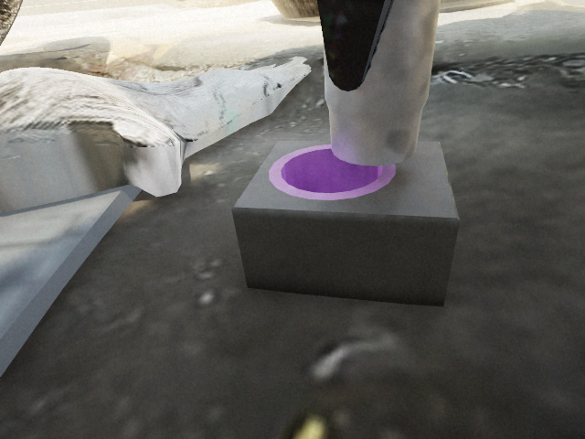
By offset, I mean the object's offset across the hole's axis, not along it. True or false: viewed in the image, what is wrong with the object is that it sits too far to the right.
True

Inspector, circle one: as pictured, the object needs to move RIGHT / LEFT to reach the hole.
Left

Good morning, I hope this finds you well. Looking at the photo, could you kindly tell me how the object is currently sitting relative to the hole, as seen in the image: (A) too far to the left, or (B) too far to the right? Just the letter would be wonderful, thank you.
B

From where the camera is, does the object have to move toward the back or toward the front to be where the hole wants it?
back

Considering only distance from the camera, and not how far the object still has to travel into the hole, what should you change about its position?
Move it farther from the camera
